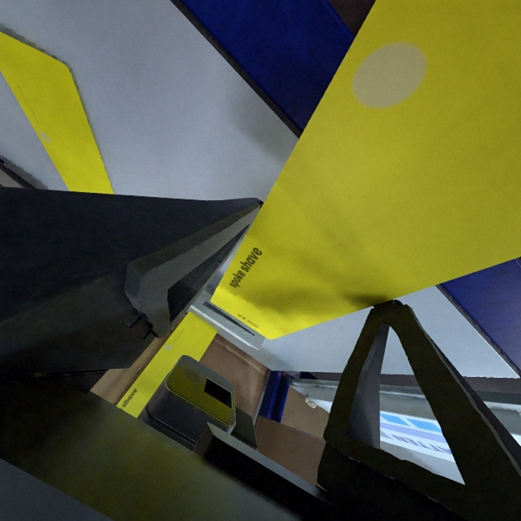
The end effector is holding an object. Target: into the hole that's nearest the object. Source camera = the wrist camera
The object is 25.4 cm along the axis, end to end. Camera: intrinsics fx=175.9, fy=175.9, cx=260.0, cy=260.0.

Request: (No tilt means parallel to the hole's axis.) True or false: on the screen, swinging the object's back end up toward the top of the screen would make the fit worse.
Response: True

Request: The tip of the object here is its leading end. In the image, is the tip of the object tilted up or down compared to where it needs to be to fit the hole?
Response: down

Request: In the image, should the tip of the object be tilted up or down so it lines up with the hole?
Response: up
